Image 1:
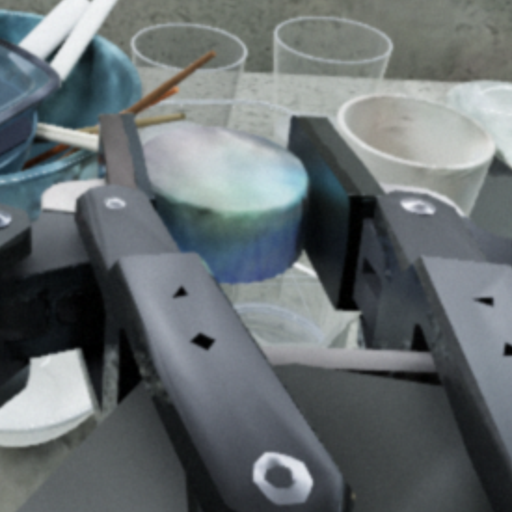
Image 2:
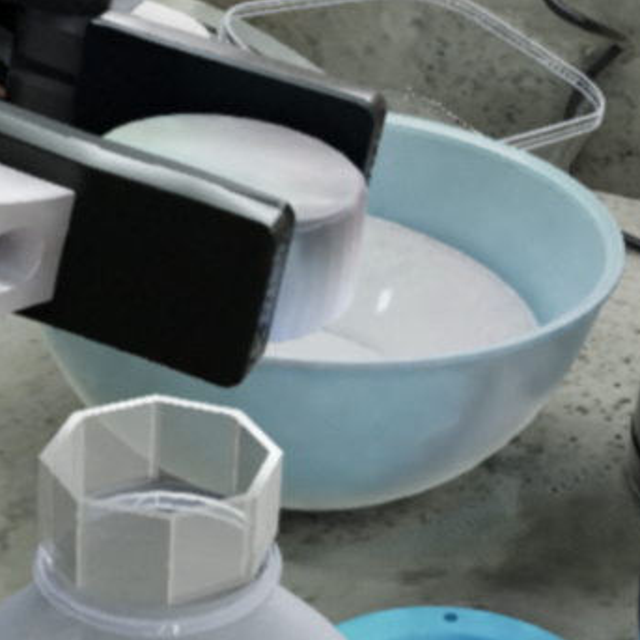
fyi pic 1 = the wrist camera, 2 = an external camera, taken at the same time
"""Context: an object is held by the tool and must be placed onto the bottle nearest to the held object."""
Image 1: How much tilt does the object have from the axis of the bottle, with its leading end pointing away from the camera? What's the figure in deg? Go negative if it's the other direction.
-3
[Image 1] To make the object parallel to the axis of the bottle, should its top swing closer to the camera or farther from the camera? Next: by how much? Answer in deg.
3° closer
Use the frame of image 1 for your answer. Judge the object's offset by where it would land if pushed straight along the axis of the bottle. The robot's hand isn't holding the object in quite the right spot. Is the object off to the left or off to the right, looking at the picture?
It's off to the left.
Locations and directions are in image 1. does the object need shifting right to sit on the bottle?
yes
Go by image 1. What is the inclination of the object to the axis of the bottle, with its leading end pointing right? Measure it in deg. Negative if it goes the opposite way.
1
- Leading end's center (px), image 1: [214, 230]
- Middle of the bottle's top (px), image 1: [278, 299]
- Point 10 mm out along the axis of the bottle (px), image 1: [284, 262]
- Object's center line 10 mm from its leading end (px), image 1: [219, 187]
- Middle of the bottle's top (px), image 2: [163, 454]
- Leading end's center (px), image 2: [216, 278]
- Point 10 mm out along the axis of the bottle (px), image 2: [166, 381]
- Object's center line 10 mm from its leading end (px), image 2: [224, 205]
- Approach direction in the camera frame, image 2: [-0.13, 0.88, 0.45]
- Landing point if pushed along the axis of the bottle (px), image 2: [210, 399]
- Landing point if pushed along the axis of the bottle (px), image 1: [207, 295]
